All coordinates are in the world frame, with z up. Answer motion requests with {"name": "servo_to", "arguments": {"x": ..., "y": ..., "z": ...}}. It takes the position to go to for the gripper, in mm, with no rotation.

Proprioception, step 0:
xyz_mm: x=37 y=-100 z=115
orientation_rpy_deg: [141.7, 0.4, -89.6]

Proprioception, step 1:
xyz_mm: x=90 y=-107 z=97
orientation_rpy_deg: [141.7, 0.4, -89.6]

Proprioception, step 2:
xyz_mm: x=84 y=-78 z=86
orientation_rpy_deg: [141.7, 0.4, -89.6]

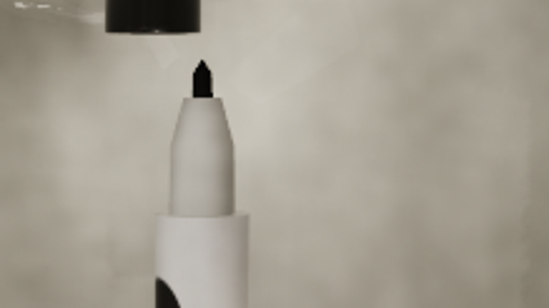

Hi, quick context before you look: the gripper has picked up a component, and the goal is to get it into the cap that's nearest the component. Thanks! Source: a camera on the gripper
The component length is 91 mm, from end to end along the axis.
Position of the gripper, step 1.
x=90 y=-107 z=97

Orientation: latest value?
[141.7, 0.4, -89.6]
